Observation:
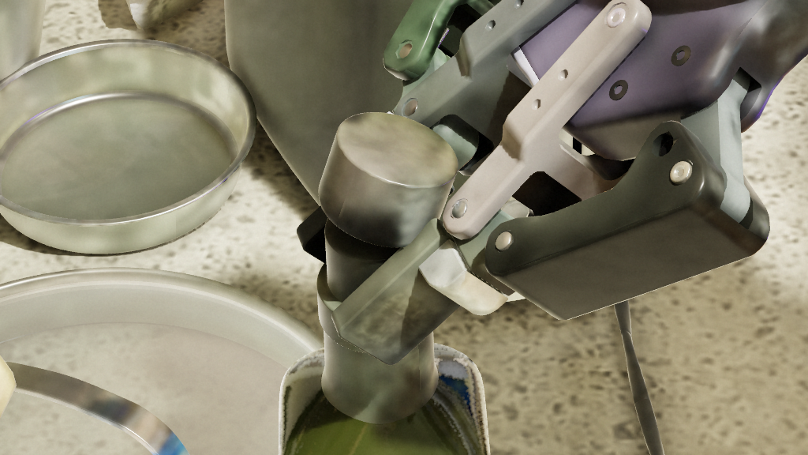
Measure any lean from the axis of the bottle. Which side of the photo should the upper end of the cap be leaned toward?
The left.

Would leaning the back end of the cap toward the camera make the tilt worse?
No

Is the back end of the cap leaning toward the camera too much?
No
